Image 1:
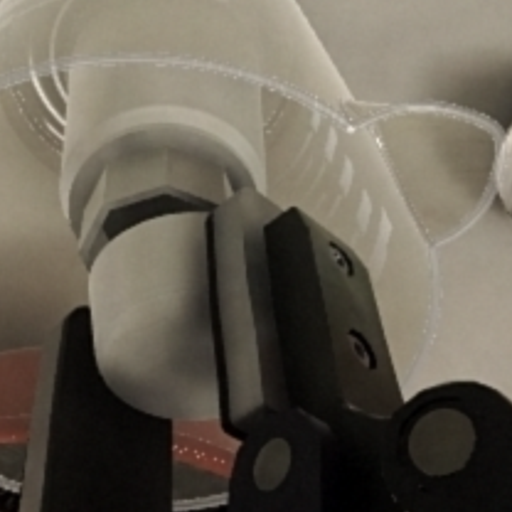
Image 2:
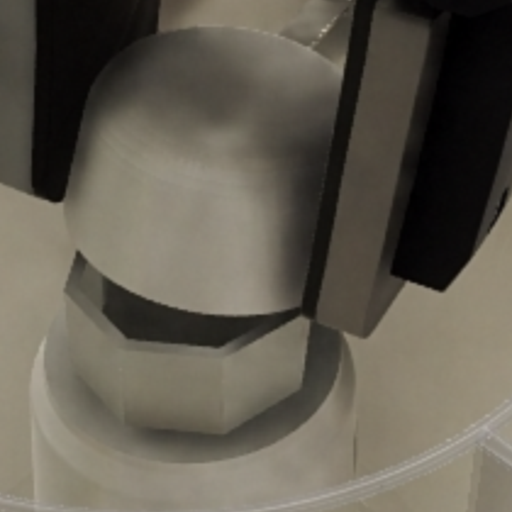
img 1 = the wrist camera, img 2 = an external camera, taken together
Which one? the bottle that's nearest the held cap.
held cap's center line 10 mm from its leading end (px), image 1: [194, 338]
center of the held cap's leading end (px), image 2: [218, 212]
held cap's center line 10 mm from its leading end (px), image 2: [229, 135]
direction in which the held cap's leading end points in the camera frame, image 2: [-0.16, 0.80, 0.57]
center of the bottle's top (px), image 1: [163, 254]
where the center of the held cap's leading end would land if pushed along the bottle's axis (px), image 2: [218, 231]
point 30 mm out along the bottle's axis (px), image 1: [161, 407]
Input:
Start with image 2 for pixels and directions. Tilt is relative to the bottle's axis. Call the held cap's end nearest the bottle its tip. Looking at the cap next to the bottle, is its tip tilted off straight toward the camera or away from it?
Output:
Its tip is tilted off toward the camera.
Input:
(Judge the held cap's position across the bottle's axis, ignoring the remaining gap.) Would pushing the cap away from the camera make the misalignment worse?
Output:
Yes
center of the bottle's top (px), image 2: [191, 267]
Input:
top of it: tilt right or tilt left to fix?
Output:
left
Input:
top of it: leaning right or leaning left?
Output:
right
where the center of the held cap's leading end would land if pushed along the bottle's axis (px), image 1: [191, 275]
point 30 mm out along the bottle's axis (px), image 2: [184, 25]
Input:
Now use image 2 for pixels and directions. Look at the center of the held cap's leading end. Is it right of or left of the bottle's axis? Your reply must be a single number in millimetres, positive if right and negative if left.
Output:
+3
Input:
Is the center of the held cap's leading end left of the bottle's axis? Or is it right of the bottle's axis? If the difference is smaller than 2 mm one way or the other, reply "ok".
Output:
right
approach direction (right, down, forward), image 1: [-0.02, -0.50, 0.86]
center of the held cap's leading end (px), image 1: [191, 286]
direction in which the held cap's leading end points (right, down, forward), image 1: [-0.04, -0.61, 0.79]
